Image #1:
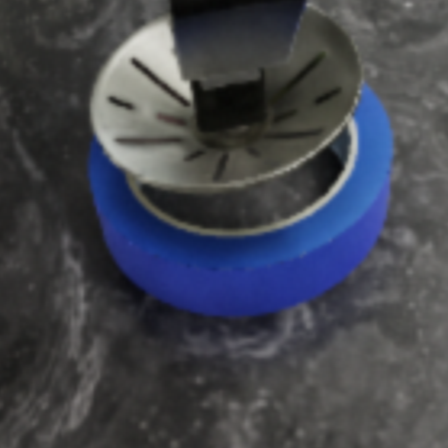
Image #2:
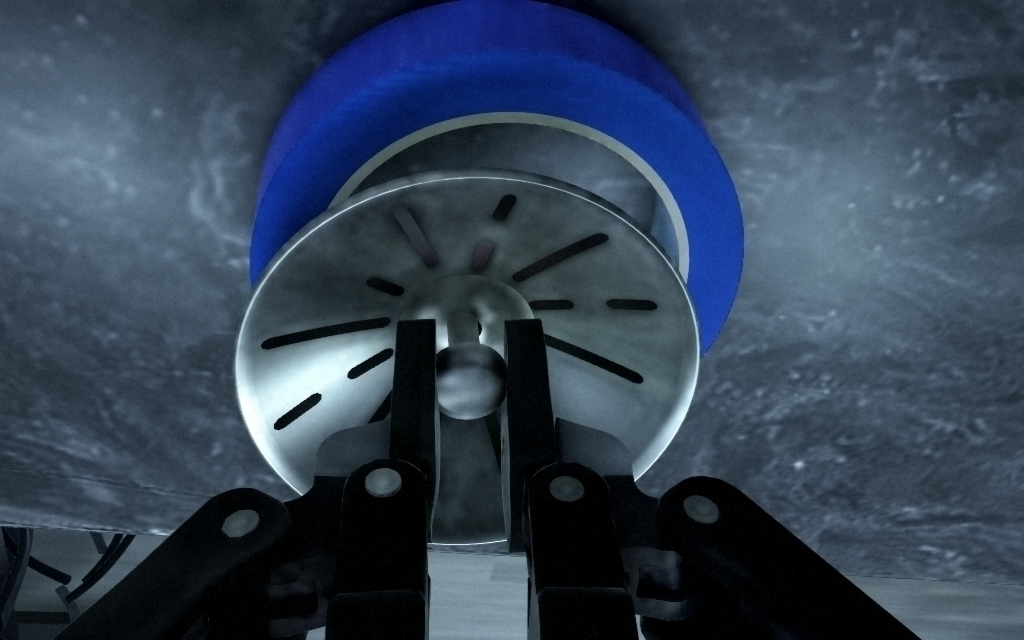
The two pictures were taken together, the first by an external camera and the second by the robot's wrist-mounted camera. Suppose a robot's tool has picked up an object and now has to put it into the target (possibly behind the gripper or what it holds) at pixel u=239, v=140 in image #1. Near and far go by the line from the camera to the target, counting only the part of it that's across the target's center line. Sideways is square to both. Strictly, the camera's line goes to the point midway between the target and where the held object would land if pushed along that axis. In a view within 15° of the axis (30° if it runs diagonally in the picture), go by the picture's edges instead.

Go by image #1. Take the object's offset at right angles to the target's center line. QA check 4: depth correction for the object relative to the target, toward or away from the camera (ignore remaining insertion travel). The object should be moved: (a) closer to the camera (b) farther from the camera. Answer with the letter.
b
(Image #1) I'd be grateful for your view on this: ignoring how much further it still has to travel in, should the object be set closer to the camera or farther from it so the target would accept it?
farther
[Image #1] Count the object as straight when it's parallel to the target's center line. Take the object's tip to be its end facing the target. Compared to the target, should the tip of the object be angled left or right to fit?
Left.
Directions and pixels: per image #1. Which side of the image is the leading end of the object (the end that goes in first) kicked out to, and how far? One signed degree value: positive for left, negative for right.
-4°
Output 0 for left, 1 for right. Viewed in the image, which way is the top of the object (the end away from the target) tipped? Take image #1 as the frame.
0
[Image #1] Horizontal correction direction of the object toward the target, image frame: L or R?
R
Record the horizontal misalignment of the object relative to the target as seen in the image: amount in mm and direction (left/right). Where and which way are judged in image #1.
1.8 mm left
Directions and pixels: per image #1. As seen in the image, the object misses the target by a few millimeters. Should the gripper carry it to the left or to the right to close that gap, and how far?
To the right, 1.8 mm
